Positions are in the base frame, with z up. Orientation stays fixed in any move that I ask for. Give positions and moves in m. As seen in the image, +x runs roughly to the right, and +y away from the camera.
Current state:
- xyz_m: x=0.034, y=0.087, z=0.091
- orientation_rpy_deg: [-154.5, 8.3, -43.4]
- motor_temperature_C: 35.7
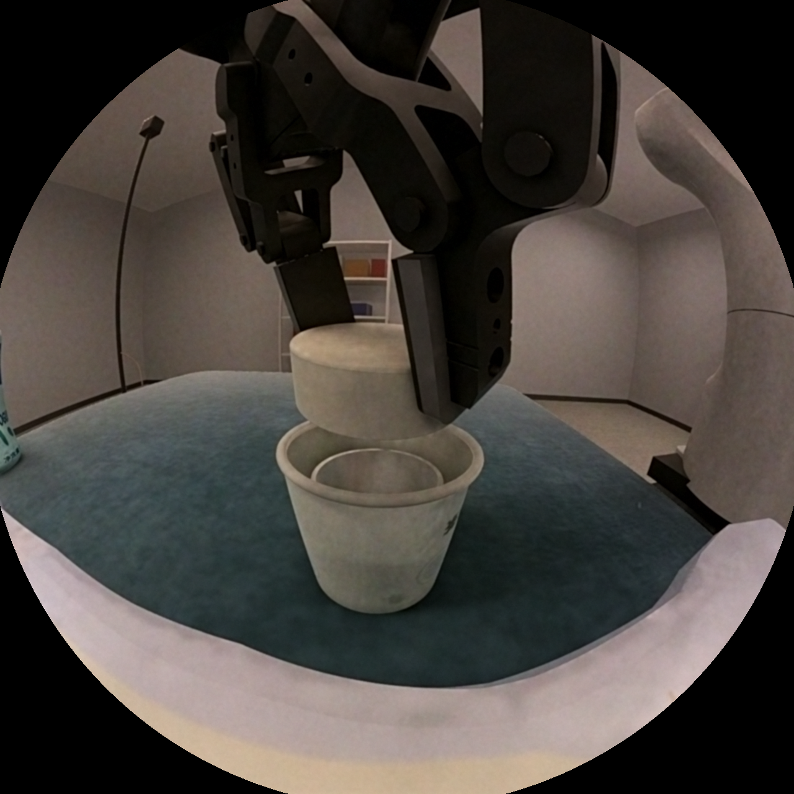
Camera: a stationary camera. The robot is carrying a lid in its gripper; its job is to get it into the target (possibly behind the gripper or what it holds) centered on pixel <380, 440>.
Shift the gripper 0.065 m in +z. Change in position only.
x=0.000, y=0.000, z=0.065
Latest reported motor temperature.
35.7 C
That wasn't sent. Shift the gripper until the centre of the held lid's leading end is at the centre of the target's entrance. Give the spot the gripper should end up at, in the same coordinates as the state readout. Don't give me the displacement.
x=0.035, y=0.092, z=0.073
